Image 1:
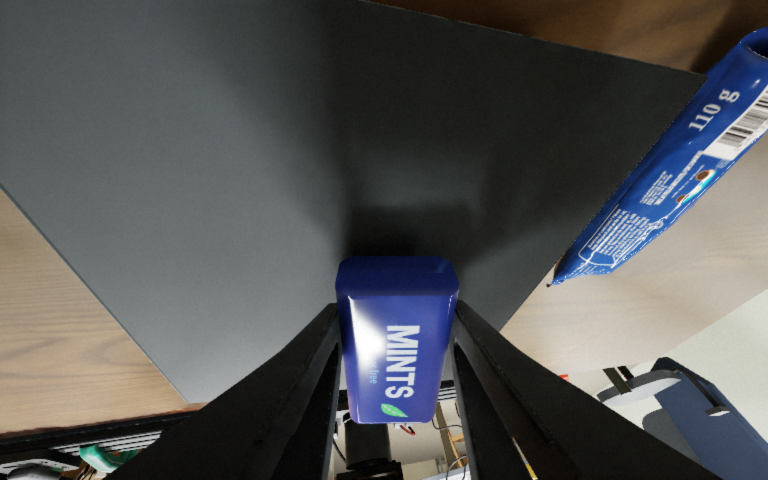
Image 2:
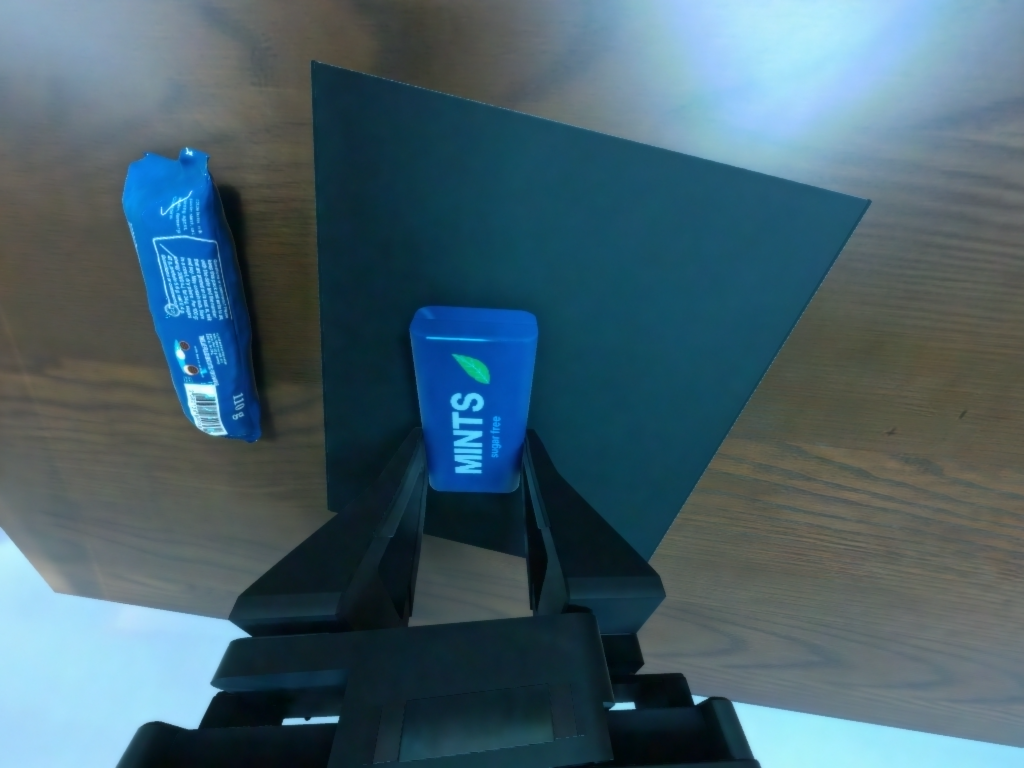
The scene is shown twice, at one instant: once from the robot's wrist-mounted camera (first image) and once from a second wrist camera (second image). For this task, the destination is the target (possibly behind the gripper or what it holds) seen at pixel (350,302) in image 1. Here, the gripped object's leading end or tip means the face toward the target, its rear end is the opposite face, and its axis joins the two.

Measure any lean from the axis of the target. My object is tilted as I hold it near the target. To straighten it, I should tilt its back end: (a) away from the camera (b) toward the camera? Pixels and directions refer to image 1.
a
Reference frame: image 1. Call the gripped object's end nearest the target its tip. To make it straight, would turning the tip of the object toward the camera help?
Yes
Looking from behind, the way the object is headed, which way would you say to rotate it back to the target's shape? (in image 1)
Clockwise.
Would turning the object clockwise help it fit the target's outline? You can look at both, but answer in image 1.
Yes.
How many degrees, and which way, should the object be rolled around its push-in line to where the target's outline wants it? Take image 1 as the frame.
8° clockwise.
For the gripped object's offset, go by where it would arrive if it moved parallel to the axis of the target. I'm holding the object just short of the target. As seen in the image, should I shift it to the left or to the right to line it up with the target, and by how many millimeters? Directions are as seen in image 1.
To the left, 17.3 mm
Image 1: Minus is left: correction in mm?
-17.3 mm
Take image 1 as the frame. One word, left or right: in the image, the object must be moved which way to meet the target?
left
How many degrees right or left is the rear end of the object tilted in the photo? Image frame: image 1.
7° left.
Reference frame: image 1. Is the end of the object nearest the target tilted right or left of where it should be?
right
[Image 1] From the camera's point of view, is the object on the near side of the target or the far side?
The far side.
